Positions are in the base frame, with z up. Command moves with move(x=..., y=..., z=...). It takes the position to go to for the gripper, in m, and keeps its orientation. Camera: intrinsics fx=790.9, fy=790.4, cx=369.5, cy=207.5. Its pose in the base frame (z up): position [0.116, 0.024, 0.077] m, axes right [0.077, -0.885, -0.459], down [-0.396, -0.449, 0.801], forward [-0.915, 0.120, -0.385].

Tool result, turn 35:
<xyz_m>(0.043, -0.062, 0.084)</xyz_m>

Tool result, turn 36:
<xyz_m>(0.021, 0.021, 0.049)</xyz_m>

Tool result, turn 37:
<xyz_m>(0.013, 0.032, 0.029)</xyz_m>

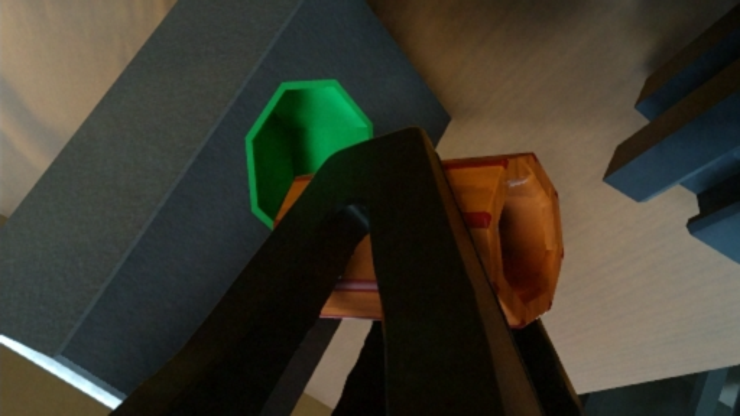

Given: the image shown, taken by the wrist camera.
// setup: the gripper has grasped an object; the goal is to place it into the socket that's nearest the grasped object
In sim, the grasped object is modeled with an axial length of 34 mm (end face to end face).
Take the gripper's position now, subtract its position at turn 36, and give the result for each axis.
(-0.008, 0.011, -0.020)
